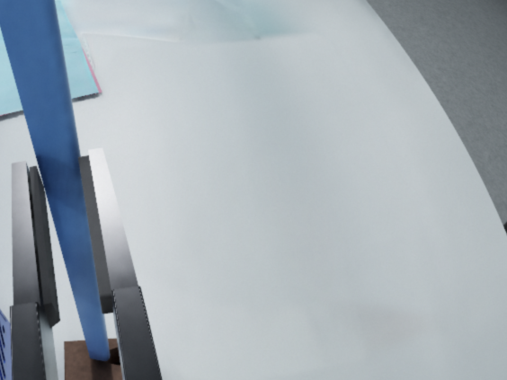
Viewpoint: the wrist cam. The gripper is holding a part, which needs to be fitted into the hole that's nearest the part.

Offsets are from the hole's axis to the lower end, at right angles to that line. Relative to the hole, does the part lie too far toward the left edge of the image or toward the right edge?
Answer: It lies too far toward the left edge.

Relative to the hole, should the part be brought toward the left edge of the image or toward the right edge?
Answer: It should be brought toward the right edge.

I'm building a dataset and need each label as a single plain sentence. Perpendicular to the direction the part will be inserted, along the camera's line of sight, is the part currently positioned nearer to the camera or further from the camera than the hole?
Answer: It is positioned further from the camera.

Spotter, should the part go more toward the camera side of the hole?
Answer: Yes
